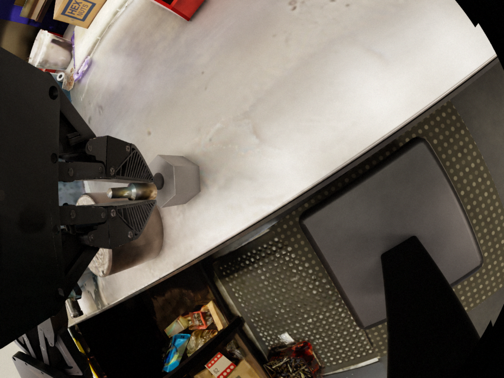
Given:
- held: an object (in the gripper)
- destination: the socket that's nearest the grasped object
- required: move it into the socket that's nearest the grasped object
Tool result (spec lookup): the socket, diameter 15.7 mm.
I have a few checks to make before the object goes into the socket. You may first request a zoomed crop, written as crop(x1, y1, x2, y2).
crop(90, 150, 190, 250)
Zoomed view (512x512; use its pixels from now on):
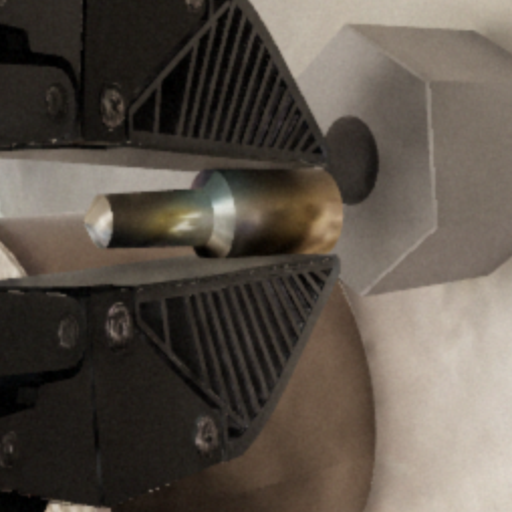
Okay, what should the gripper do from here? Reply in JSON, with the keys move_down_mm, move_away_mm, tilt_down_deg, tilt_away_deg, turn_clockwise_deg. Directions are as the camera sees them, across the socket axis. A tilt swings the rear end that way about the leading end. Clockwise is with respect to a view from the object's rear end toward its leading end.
{"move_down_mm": -8.4, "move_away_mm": 2.6, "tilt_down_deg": 2, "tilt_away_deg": -2, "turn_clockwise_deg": 0}
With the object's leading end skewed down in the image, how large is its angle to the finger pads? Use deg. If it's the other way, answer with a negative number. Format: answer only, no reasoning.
-1
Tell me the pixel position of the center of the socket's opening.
(349, 160)
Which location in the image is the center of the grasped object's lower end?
(315, 212)
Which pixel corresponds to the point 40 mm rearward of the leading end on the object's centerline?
(110, 221)
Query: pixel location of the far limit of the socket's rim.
(321, 163)
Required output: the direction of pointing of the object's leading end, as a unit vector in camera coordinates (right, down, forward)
[0.48, -0.03, 0.88]
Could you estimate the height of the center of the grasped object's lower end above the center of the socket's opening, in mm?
11 mm
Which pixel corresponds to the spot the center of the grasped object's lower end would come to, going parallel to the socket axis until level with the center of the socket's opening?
(362, 207)
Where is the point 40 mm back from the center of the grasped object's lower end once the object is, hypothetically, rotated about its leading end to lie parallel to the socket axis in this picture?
(114, 231)
